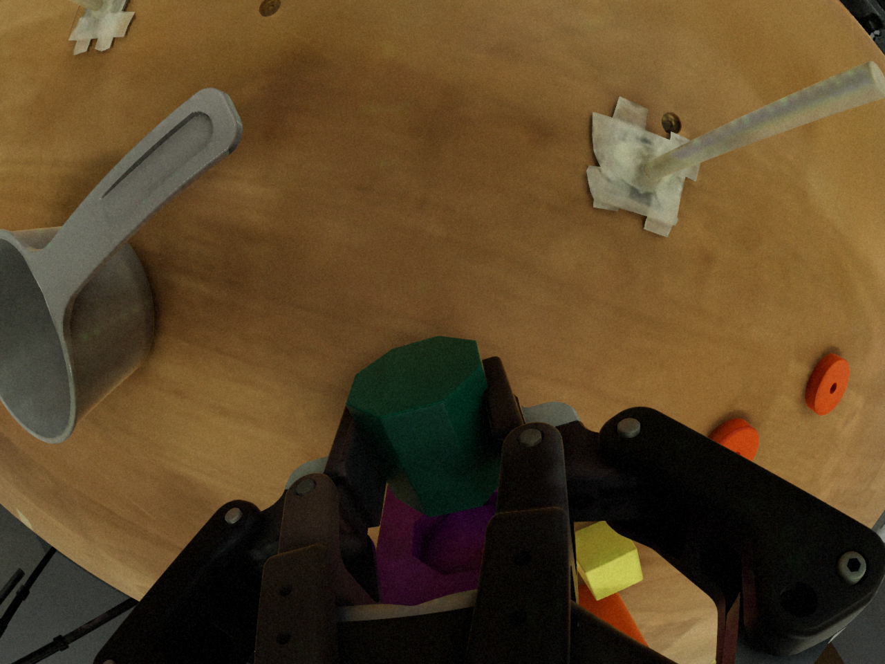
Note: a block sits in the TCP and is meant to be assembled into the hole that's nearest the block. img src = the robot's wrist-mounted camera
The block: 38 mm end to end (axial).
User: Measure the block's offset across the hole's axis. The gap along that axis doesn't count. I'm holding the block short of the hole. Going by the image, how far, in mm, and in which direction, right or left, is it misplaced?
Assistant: 3.6 mm, right
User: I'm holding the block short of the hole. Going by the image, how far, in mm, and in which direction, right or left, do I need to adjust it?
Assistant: 3.6 mm, left
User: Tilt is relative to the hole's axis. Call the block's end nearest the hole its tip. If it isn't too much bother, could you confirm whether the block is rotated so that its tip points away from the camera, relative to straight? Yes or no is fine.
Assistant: Yes
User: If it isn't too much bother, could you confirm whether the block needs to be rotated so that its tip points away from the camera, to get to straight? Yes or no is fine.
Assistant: No
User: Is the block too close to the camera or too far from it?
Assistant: Too far
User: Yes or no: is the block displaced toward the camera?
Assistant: No
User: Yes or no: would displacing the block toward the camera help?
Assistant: Yes
